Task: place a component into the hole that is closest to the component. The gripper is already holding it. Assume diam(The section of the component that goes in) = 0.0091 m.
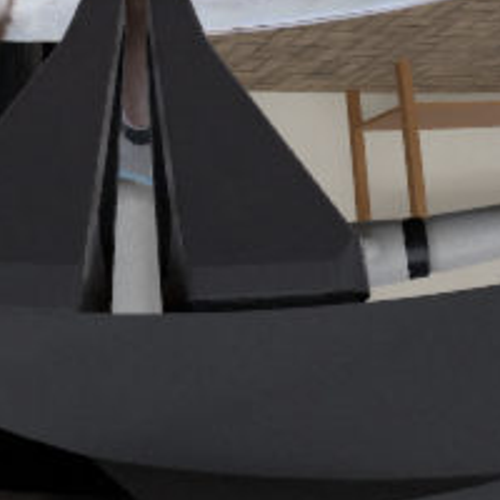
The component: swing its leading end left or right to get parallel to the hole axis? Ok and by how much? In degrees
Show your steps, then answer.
Leading end at (139, 115)
30 mm back along its center line: (138, 54)
If it were straight, that would be at (138, 86)
The difference has a component of 1.0 px left
At about 4.6 px/mm, that's 1.0 / 4.6 = 0.2 mm
Its rear end leans asin(0.2 / 30) = 0° that way
Final answer: 0 degrees
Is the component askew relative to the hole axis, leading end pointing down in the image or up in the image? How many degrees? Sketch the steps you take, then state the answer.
Leading end at (139, 115)
30 mm back along its center line: (138, 54)
If it were straight, that would be at (138, 86)
The difference has a component of 33.0 px up in the image
At about 4.41 px/mm, that's 33.0 / 4.41 = 7.5 mm
Its rear end leans asin(7.5 / 30) = 14° that way, so its leading end points down in the image
Final answer: down, 14 degrees
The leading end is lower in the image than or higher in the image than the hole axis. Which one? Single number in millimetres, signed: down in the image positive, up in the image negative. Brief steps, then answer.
Leading end at (139, 115), hole at (140, 127)
Gap along the axis ≈ 13.9 mm
Pushed straight in, it lands at (140, 126)
Its miss has a component of 1.2 px up in the image
Scale that way ≈ 3.55 px/mm
Offset = 1.2 / 3.55 = 0.3 mm
Final answer: -0.3
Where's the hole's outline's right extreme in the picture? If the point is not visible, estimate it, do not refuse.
(159, 127)
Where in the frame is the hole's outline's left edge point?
(122, 127)
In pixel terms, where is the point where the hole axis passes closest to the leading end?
(140, 116)
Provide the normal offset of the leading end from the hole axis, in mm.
0.4 mm
